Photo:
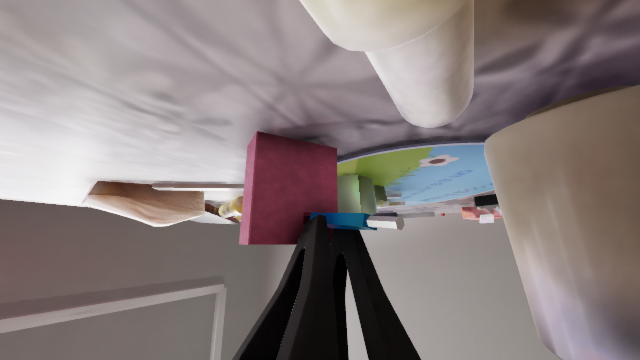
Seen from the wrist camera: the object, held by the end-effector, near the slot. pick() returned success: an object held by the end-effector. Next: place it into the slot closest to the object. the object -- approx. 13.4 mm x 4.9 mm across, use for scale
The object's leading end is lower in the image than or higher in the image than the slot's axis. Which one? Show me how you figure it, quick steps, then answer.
Leading end at [321, 220], slot at [316, 218]
Gap along the axis ≈ 0.8 mm
Pushed straight in, it lands at [320, 220]
Its miss has a component of 2.8 px down in the image
Scale that way ≈ 1.99 px/mm
Offset = 2.8 / 1.99 = 1.4 mm
Final answer: lower
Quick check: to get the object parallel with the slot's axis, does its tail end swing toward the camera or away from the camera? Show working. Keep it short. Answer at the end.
If it were straight, the object would be seen about 29° from end-on
It's seen about 27° from end-on
Its tail end leans 29 - 27 = 2° toward the camera, so its leading end points away from the camera
Final answer: away
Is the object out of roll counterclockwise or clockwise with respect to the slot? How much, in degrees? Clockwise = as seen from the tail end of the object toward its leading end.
clockwise, 11 degrees
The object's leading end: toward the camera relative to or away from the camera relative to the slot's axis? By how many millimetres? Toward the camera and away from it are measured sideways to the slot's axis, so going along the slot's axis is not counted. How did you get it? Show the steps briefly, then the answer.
Leading end at [321, 220], slot at [316, 218]
Gap along the axis ≈ 0.8 mm
Pushed straight in, it lands at [320, 220]
Its miss has a component of 4.1 px away from the camera
Scale that way ≈ 1.73 px/mm
Offset = 4.1 / 1.73 = 2.4 mm
Final answer: away, 2.4 mm
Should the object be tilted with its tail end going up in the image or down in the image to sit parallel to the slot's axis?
up
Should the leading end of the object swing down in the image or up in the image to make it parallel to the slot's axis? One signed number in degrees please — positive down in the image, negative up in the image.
+5
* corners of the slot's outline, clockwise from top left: [303, 212], [328, 213], [328, 225], [303, 223]
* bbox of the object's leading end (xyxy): [308, 212, 333, 228]
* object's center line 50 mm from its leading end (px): [392, 223]
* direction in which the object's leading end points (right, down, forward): [-0.45, 0.13, 0.88]
